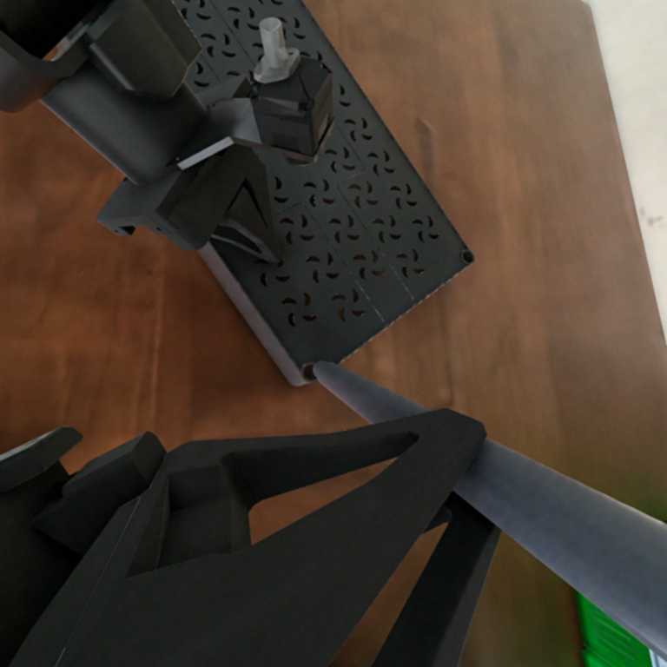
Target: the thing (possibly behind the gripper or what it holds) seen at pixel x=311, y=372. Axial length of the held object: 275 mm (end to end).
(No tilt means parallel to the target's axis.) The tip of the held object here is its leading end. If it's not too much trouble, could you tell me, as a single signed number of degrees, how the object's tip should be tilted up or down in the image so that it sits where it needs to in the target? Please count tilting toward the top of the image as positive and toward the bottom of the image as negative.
-13°
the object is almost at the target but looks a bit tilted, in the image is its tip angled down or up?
its tip is angled up.
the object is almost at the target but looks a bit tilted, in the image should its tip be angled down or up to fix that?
its tip should be angled down.
